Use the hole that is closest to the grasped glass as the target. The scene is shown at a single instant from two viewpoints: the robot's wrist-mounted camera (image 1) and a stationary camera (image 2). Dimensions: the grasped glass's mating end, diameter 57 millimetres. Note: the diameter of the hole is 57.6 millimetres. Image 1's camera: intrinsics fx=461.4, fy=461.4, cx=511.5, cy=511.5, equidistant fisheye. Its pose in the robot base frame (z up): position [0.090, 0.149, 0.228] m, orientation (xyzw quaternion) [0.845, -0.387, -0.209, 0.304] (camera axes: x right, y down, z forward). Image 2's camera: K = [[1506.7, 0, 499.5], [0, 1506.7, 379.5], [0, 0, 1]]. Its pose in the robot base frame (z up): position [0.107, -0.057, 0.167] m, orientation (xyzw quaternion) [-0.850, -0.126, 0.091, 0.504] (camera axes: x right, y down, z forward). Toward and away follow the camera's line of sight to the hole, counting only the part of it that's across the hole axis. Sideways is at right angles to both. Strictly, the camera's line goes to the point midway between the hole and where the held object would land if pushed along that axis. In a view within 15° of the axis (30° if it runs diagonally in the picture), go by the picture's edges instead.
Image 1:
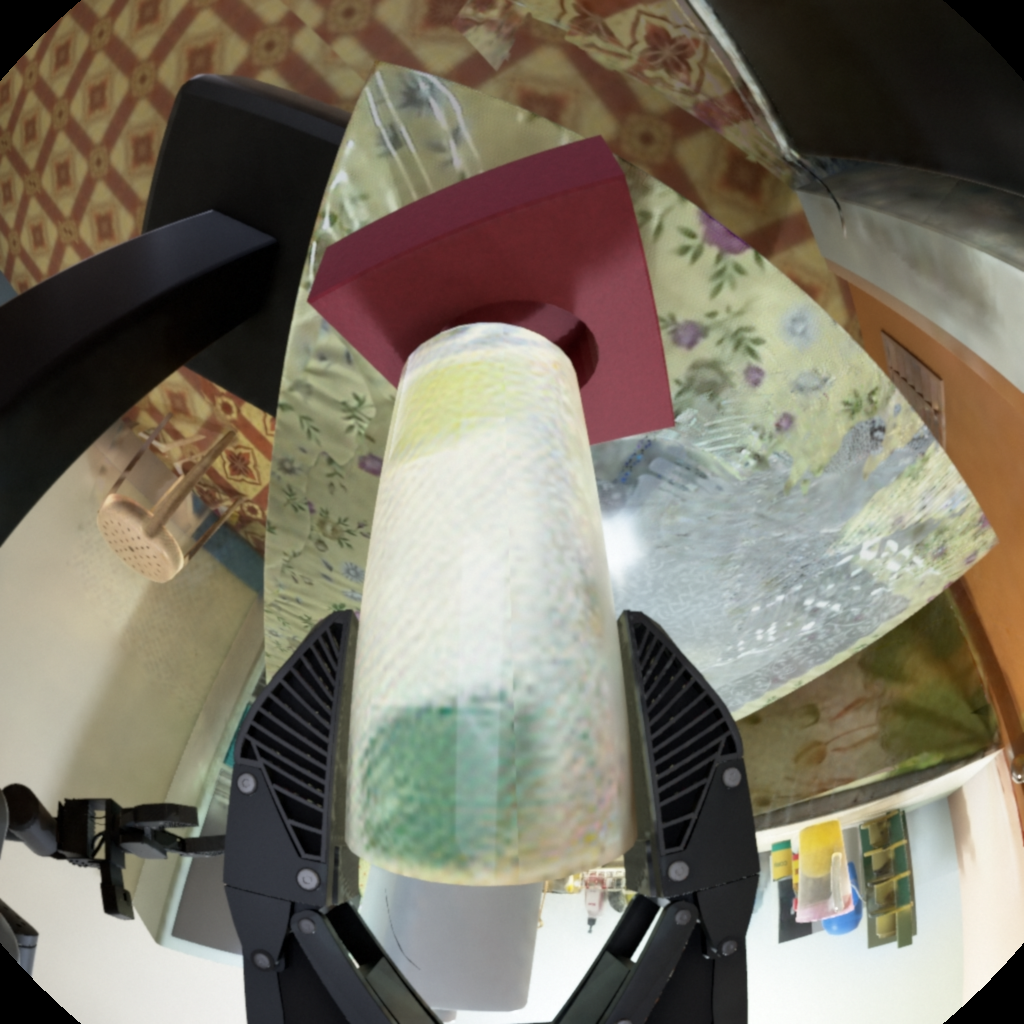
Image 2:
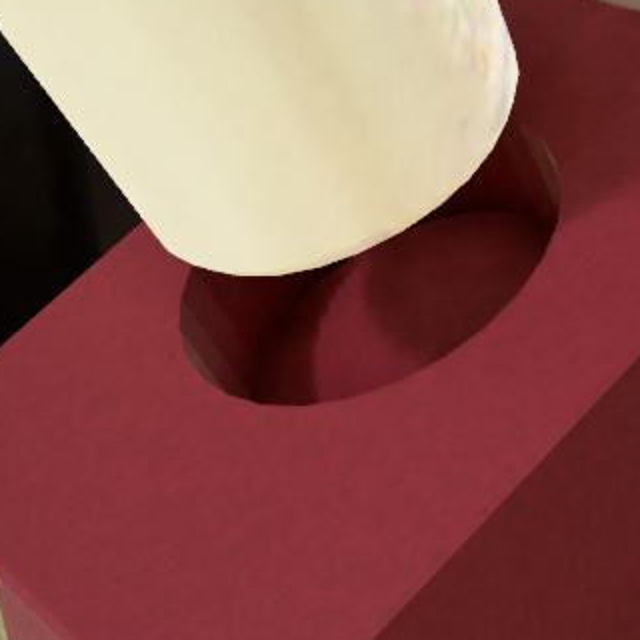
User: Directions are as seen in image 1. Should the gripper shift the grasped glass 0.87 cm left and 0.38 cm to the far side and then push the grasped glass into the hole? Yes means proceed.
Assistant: No. That move goes the wrong way. Shift the grasped glass 0.87 cm right and 0.38 cm to the far side. Then slide it straight in.
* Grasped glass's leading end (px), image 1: (488, 381)
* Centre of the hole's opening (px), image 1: (514, 364)
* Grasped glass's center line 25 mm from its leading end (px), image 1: (487, 447)
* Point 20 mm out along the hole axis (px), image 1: (517, 411)
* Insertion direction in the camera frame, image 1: [-0.05, -0.92, 0.39]
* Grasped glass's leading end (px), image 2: (338, 147)
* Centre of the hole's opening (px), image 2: (364, 245)
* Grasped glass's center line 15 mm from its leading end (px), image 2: (290, 59)
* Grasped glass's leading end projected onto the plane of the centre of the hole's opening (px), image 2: (368, 201)
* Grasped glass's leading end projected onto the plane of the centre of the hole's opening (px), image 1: (487, 358)
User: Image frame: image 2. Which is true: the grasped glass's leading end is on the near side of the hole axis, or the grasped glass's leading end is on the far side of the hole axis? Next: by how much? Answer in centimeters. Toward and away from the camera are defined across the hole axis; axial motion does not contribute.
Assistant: 0.88 cm to the far side
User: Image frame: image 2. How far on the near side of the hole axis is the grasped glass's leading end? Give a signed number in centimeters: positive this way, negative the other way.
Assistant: -0.88
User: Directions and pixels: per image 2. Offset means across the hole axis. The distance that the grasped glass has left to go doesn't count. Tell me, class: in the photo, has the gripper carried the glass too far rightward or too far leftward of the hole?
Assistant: It has carried it too far rightward.
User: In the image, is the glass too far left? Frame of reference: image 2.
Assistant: No
